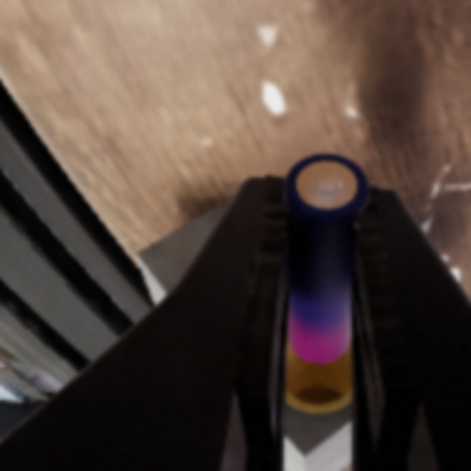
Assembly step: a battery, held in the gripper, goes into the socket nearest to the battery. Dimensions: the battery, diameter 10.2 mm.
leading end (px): (319, 337)
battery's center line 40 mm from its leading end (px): (325, 200)
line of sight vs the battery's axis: 25.1 deg
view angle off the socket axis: 21.8 deg
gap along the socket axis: 0.97 cm
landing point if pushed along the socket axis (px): (319, 359)
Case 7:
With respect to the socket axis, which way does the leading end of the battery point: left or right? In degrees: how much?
left, 1.1 deg
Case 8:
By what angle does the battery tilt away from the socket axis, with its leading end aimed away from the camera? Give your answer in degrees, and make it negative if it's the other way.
-0.8
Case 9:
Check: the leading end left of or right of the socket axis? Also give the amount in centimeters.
right, 0.03 cm
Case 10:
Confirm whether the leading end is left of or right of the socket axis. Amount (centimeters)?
right, 0.03 cm
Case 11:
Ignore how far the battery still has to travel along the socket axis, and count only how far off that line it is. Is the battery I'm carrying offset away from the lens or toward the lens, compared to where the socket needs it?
It's offset away from the lens.
